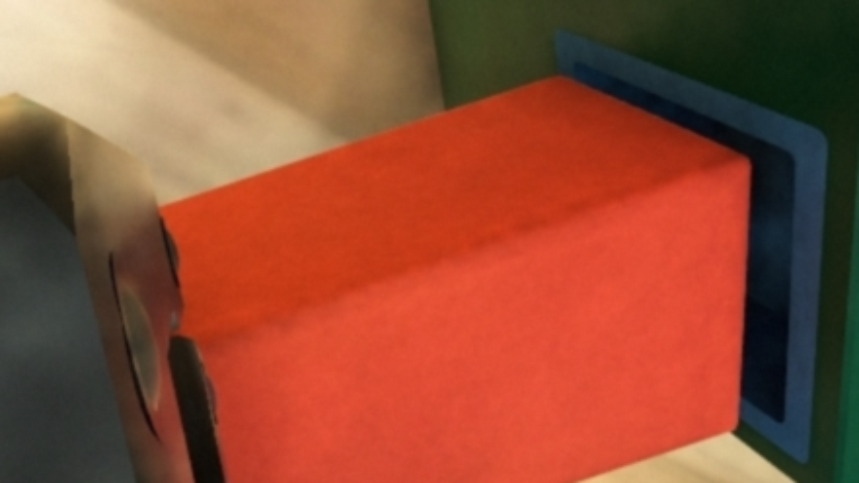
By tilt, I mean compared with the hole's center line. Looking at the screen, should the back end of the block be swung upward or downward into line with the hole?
downward
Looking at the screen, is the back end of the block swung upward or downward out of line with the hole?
upward
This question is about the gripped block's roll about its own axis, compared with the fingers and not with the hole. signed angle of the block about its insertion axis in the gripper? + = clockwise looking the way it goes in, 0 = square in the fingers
-2°
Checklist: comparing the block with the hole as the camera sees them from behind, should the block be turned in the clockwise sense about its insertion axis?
Yes
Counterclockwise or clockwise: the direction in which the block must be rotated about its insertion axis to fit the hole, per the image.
clockwise
